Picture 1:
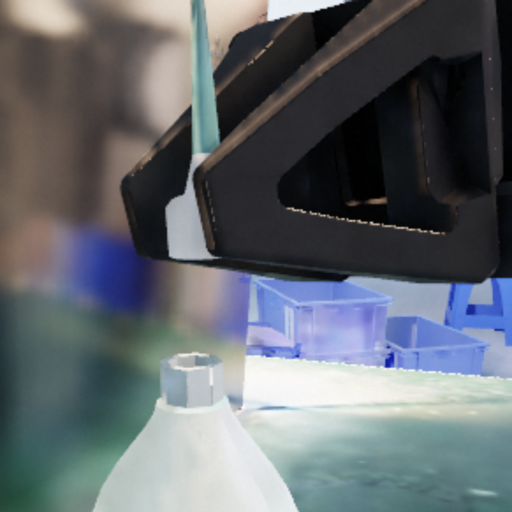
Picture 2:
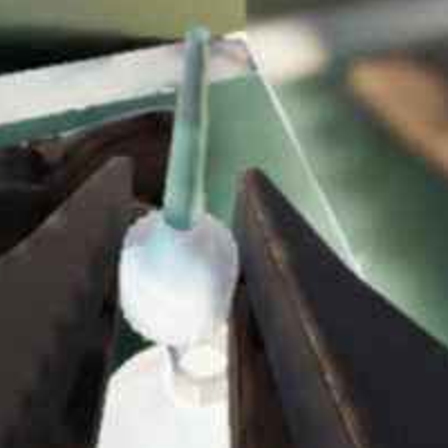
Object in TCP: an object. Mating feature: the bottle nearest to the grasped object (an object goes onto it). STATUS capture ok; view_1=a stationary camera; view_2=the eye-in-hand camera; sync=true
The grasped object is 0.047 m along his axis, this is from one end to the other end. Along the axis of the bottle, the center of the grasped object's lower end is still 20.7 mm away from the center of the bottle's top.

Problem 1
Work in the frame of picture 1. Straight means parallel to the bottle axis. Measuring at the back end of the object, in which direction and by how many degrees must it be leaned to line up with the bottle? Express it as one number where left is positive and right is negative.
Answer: -2°
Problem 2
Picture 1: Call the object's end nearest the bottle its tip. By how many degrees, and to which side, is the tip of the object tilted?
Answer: 2° to the right
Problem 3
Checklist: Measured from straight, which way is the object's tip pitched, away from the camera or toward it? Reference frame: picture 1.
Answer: The tip is pitched 3° toward the camera.
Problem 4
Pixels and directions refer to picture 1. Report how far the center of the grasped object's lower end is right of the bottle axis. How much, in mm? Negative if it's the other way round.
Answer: 5
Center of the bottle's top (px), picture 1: [191, 361]
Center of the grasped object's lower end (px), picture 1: [212, 256]
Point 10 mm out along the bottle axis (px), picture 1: [189, 311]
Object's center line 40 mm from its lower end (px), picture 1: [199, 27]
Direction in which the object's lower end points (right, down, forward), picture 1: [0.04, 0.98, 0.21]
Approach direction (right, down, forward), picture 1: [0.00, 0.97, 0.25]
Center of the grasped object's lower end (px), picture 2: [176, 293]
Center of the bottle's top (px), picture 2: [204, 349]
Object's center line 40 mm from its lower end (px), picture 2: [193, 84]
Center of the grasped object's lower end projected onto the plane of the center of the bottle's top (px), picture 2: [178, 363]
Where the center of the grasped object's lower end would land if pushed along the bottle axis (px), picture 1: [215, 362]
